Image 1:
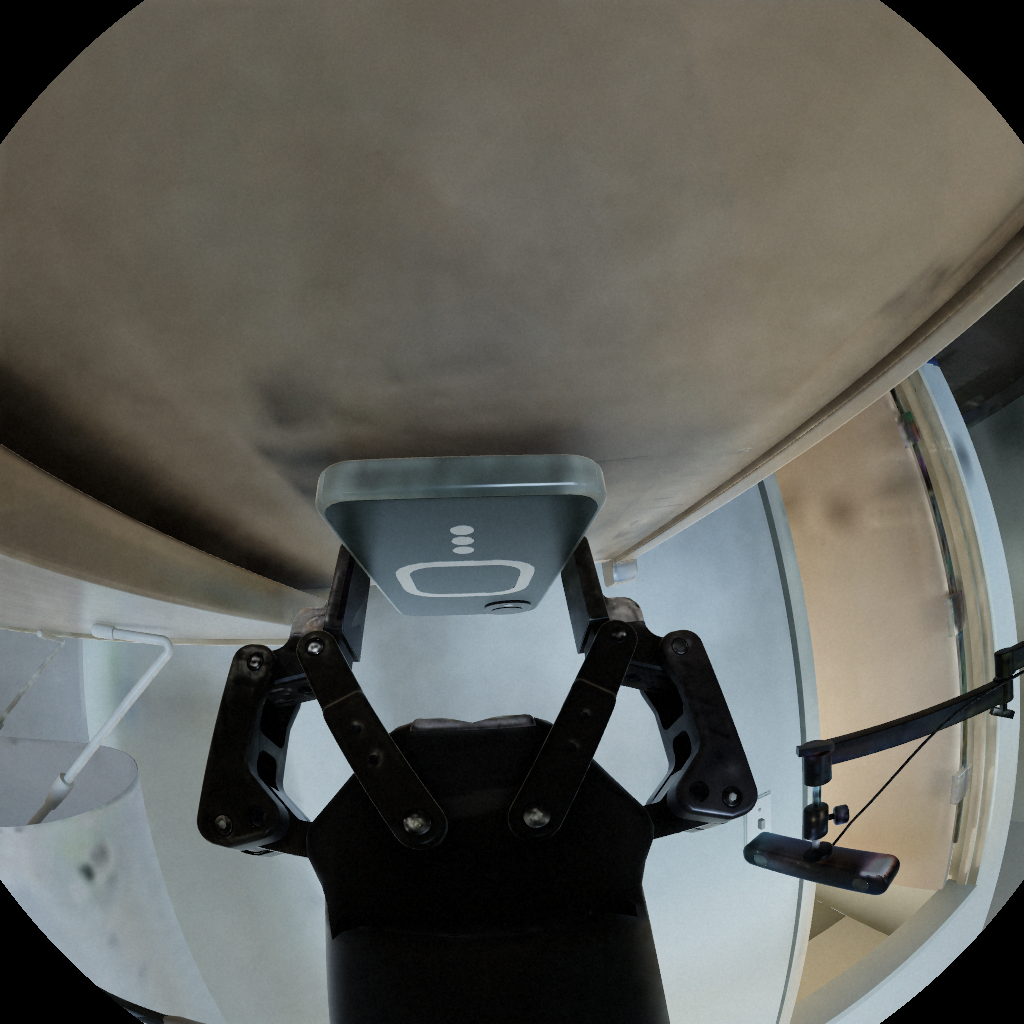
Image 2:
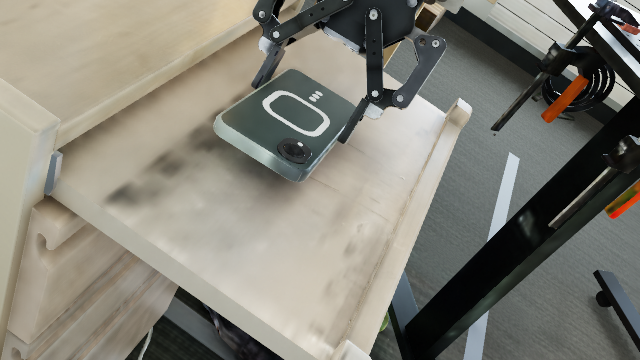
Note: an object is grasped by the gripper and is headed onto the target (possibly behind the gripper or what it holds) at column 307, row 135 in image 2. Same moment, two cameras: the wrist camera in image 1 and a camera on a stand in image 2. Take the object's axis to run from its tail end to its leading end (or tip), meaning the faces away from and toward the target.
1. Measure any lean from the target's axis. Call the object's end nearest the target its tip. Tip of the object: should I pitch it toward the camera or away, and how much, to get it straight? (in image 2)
Away, 7°
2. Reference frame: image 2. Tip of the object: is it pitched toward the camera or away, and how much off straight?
Toward, 7°
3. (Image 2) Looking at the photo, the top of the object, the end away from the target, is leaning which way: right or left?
left
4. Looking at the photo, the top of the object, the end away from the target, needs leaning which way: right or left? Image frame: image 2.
right
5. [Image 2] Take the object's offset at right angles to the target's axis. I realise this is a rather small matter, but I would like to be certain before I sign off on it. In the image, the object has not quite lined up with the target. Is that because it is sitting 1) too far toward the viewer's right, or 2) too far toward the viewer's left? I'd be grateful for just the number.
2
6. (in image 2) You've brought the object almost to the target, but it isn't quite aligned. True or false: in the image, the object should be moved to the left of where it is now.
False
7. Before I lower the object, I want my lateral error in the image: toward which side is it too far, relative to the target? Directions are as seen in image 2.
The left.
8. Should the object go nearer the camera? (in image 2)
No
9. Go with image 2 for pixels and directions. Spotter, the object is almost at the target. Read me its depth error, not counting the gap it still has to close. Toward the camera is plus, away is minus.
+18.9 mm
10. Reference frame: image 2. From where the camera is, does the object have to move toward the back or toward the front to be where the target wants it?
back
